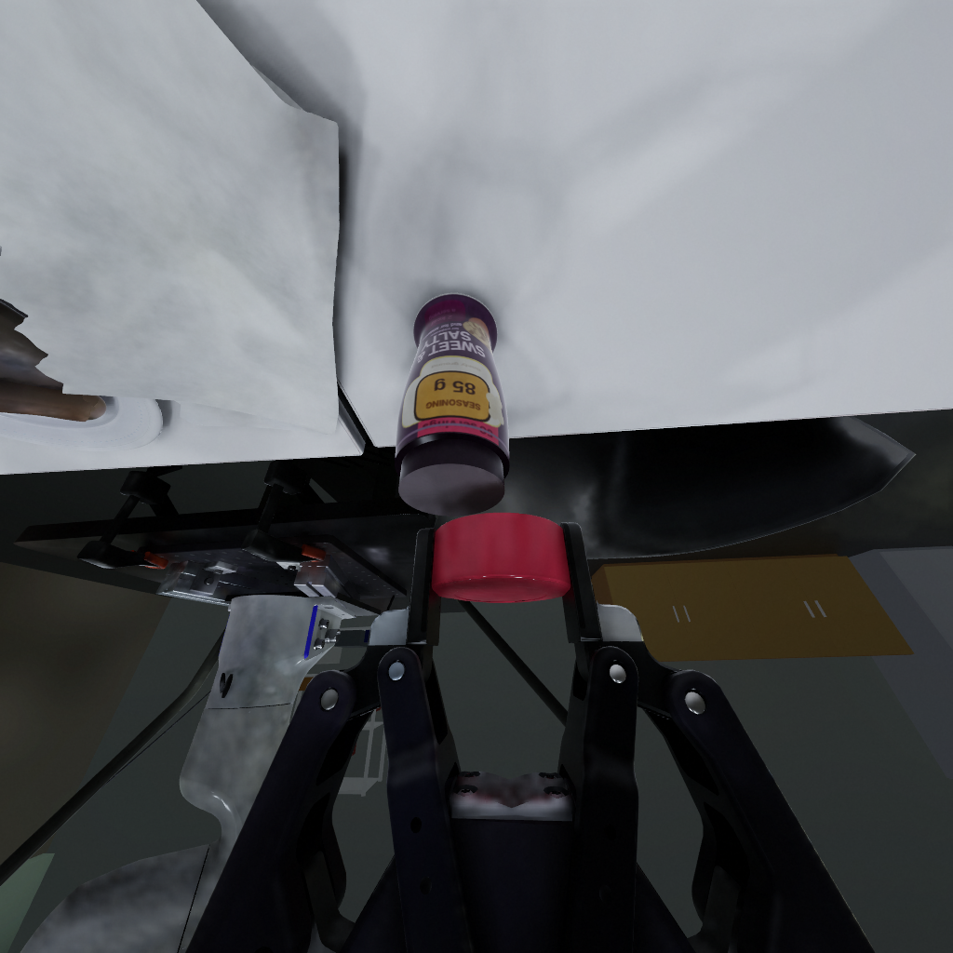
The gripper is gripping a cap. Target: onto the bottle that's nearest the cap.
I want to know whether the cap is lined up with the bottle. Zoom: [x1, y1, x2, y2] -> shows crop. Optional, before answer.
[280, 320, 630, 670]
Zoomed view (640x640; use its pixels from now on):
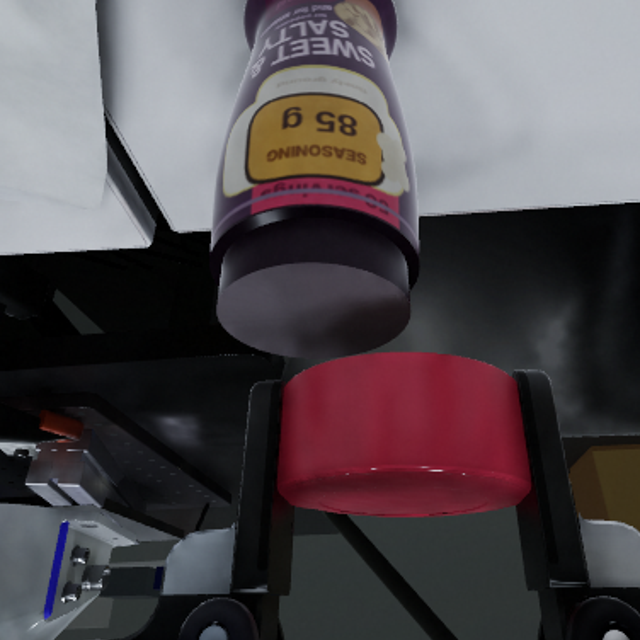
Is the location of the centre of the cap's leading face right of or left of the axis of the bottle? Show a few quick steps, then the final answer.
Leading end at (399, 398), bottle at (314, 317)
Gap along the axis ≈ 16.5 mm
Pushed straight on, it lands at (395, 329)
Its miss has a component of 80.0 px right
Scale that way ≈ 4.47 px/mm
Offset = 80.0 / 4.47 = 17.9 mm
Answer: Right
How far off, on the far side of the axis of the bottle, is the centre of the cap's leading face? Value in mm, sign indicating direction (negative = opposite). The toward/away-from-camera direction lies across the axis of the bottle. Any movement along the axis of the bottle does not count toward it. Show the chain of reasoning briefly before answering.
Leading end at (399, 398), bottle at (314, 317)
Gap along the axis ≈ 16.5 mm
Pushed straight on, it lands at (395, 329)
Its miss has a component of 13.5 px away from the camera
Scale that way ≈ 2.14 px/mm
Offset = 13.5 / 2.14 = 6.3 mm
Answer: 6.3
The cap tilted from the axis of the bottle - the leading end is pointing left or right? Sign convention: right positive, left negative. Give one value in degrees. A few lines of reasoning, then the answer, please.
Leading end at (399, 398)
20 mm back along its center line: (402, 497)
If it were straight, that would be at (406, 496)
The difference has a component of 3.3 px left
At about 5.16 px/mm, that's 3.3 / 5.16 = 0.6 mm
Its back end leans asin(0.6 / 20) = 2° that way, so its leading end points right
Answer: 2
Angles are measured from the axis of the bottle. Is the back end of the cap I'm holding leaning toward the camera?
No.
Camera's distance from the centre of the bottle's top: 12.1 cm
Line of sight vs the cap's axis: 71°
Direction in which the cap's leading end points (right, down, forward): [0.01, -0.86, 0.51]
